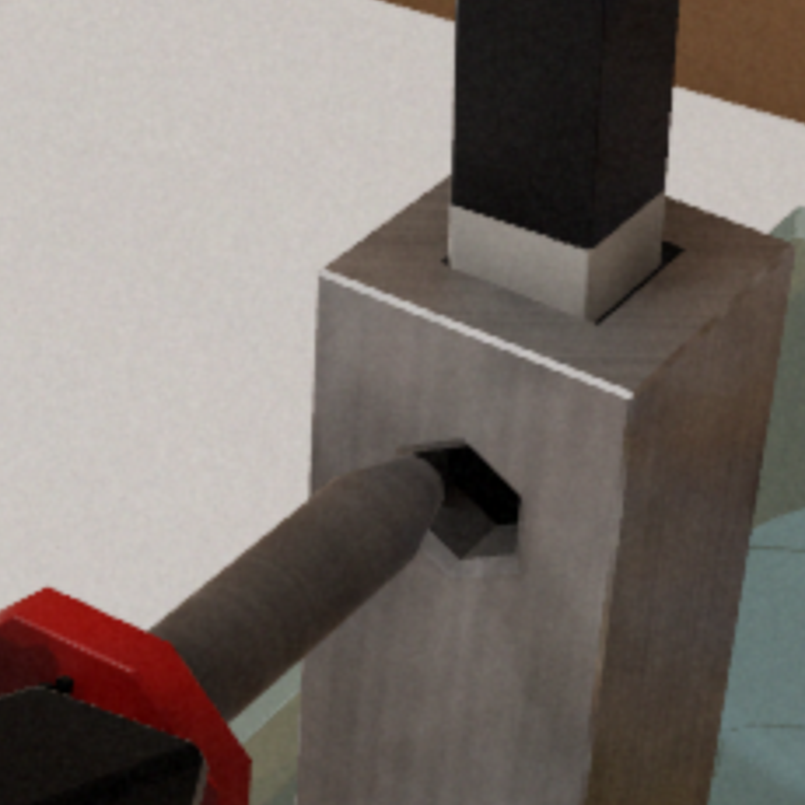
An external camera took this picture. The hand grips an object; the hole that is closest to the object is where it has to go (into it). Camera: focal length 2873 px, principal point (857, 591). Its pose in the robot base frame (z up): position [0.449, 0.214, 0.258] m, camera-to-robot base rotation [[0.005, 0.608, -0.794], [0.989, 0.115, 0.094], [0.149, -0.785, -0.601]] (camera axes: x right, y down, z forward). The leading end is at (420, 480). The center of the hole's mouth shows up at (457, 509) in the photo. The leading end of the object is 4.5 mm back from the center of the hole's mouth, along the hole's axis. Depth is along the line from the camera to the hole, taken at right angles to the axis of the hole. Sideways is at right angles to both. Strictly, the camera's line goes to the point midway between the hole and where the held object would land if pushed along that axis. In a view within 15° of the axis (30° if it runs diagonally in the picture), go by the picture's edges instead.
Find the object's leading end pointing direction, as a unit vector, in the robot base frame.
[-0.90, 0.44, -0.01]
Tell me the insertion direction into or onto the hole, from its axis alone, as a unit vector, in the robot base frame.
[-0.90, 0.43, 0.00]
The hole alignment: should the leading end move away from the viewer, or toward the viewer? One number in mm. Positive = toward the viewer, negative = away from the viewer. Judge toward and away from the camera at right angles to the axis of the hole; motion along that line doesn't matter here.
-3.9
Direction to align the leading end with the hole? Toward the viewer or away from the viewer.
away
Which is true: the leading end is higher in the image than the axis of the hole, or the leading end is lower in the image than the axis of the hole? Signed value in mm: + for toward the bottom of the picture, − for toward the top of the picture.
-2.6
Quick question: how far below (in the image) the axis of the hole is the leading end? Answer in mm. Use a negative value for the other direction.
-2.6
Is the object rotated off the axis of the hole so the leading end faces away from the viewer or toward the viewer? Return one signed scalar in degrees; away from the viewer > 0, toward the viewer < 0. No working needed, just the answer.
0
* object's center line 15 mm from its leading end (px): (259, 617)
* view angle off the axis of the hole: 45°
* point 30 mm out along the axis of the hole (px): (131, 804)
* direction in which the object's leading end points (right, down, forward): [0.42, -0.49, 0.76]
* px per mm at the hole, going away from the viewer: 12.5
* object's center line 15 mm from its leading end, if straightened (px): (259, 620)
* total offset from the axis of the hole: 4.7 mm
